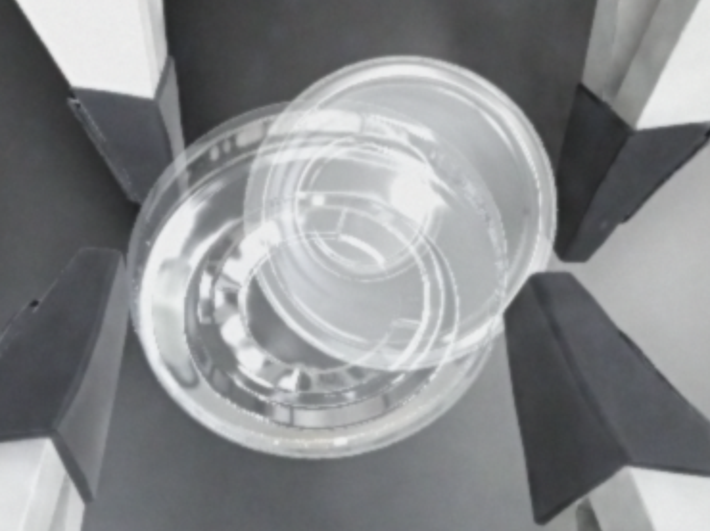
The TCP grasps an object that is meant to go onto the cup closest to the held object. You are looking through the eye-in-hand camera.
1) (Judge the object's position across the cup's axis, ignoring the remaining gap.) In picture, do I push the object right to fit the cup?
Yes
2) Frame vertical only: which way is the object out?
Toward the bottom
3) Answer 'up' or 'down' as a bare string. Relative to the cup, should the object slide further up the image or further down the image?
up
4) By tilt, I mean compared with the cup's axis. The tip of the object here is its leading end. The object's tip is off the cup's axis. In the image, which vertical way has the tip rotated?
Up
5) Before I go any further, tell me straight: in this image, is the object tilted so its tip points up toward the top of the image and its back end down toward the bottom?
Yes
